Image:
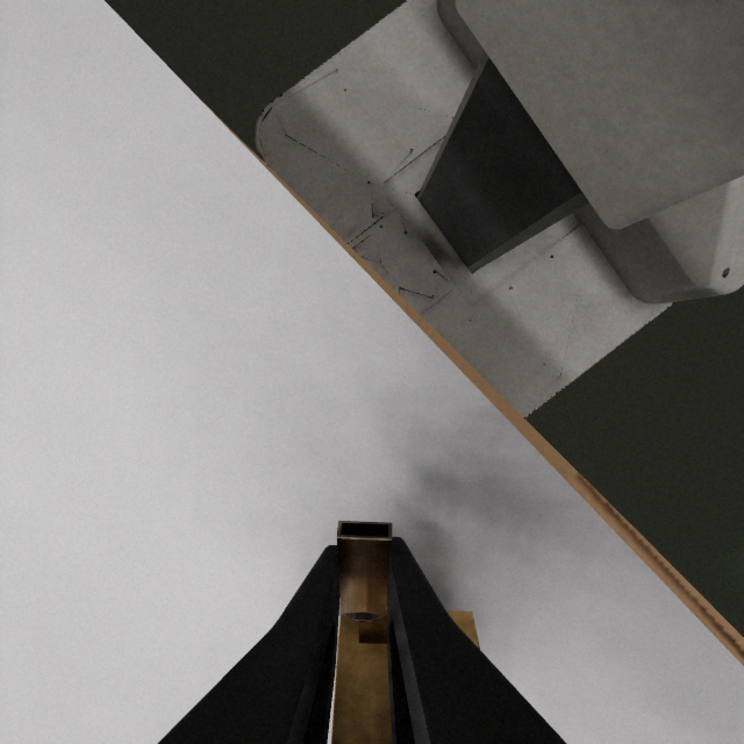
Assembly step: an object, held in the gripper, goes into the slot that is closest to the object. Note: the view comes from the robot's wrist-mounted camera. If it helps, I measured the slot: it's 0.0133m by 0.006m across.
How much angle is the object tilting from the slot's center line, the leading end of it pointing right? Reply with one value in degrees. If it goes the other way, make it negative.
0
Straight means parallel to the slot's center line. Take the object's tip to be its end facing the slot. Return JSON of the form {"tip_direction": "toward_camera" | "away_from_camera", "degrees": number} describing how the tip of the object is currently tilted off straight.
{"tip_direction": "away_from_camera", "degrees": 9}
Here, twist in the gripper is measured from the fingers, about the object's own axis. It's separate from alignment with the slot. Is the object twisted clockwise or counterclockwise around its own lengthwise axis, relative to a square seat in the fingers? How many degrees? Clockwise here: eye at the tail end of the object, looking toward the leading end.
1° clockwise
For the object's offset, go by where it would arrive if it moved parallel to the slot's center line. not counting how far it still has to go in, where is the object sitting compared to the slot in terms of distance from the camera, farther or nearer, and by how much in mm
farther, 3.2 mm
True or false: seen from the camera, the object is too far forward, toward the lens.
False
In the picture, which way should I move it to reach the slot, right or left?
right
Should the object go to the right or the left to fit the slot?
It should go to the right.
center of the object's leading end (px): (363, 613)
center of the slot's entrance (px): (384, 632)
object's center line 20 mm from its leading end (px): (364, 573)
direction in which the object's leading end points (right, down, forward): [-0.02, 0.81, 0.59]
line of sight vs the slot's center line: 33°
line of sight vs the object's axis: 25°
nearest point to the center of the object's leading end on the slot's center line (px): (384, 626)
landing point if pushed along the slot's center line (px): (363, 619)
